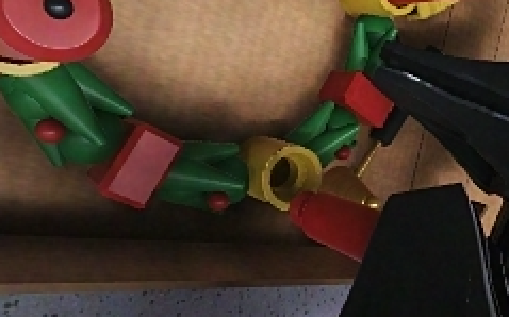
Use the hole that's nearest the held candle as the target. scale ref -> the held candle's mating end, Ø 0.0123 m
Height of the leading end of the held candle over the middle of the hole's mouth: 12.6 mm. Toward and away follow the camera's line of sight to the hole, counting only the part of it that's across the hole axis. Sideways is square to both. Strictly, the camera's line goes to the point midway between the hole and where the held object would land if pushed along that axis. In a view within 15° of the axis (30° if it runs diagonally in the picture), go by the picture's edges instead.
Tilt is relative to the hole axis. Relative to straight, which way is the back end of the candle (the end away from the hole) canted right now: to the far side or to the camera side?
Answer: Far side
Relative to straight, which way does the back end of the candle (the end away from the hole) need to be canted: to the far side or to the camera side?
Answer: Camera side
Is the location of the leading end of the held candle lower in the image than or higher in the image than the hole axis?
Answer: Lower
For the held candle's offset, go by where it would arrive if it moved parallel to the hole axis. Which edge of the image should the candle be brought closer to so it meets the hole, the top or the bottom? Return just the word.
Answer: top
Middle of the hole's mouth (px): (293, 178)
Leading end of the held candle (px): (301, 206)
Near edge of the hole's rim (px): (272, 168)
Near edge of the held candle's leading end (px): (288, 202)
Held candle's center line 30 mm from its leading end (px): (363, 233)
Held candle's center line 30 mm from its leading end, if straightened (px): (353, 229)
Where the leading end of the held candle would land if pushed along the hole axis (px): (283, 198)
